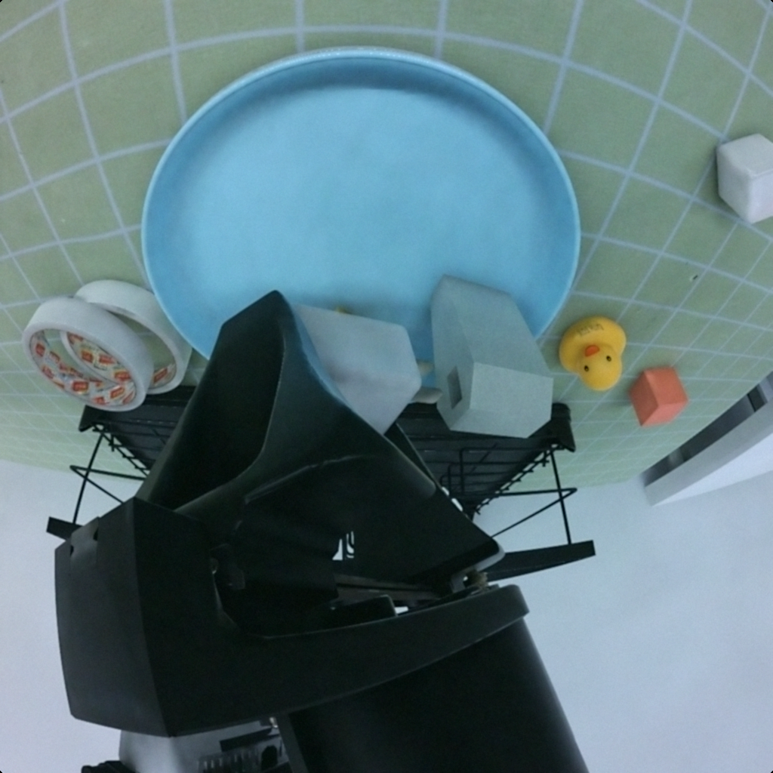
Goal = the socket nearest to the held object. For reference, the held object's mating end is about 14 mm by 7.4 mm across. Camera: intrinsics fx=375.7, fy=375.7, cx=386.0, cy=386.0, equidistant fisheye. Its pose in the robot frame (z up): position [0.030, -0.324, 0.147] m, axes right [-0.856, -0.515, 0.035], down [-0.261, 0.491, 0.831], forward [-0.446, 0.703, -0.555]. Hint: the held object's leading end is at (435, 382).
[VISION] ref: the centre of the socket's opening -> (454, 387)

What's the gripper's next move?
Tilt the held object's tail end 9.5° further from the camera, pivoting on its leading end. Turn it 5.8° clockwise, as seen from its tail end. Shift the held object 0.5 mm toward the bottom of the picture and 0.6 mm nearer to the camera. Then guide it straight in.
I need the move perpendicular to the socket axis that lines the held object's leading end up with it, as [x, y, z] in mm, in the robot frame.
[0.0, -0.2, 0.8]
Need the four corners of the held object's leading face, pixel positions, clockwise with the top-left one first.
(435, 362), (445, 392), (434, 403), (425, 374)
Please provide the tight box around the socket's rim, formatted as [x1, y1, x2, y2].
[446, 364, 462, 410]
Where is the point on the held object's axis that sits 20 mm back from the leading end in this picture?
(386, 375)
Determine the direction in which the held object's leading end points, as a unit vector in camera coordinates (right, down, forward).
[0.89, 0.13, 0.43]
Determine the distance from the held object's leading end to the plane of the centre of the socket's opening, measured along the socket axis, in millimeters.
7.8 mm
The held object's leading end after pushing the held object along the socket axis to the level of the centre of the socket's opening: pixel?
(453, 385)
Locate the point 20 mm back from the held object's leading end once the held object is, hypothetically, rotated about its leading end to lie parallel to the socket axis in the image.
(382, 374)
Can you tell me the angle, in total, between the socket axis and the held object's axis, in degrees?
9.5°
